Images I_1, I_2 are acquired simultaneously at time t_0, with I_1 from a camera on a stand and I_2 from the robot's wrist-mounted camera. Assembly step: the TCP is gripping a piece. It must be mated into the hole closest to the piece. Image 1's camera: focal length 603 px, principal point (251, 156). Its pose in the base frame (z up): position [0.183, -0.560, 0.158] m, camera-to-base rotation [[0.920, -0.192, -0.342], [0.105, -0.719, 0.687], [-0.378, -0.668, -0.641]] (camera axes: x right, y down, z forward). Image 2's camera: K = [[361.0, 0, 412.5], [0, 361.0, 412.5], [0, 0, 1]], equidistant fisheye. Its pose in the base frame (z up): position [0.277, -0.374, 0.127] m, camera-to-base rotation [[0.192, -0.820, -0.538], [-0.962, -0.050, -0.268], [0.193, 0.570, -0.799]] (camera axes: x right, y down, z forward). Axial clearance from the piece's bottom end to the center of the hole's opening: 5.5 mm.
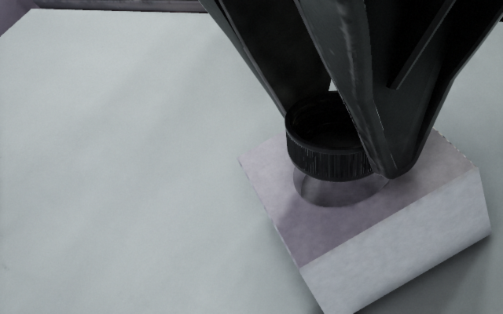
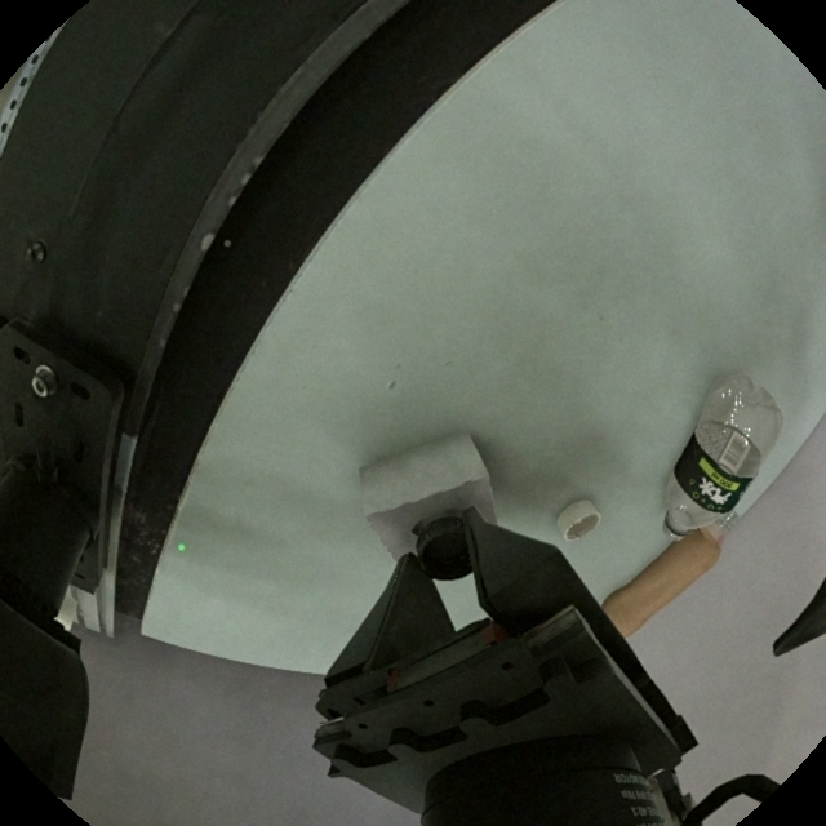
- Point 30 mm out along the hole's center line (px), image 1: (312, 91)
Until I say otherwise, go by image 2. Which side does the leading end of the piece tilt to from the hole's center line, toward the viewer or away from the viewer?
Away
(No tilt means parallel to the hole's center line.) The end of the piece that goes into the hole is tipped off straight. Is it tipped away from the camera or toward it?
away
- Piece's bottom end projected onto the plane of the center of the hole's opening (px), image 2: (444, 530)
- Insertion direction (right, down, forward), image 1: [0.38, 0.67, 0.64]
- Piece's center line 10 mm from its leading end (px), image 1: (338, 125)
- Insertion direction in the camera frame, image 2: [-0.19, -0.57, 0.80]
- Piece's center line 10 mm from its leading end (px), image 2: (451, 553)
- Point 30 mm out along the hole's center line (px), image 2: (461, 584)
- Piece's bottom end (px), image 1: (338, 153)
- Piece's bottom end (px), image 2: (447, 540)
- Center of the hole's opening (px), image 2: (444, 530)
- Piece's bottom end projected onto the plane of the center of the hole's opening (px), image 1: (343, 165)
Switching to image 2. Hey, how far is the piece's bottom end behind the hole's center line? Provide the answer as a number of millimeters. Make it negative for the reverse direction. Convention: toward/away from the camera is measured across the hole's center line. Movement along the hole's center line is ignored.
0
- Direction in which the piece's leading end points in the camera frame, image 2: [-0.09, -0.30, 0.95]
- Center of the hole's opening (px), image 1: (343, 165)
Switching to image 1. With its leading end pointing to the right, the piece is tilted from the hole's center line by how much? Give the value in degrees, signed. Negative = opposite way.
-18
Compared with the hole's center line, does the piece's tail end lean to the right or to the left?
Right
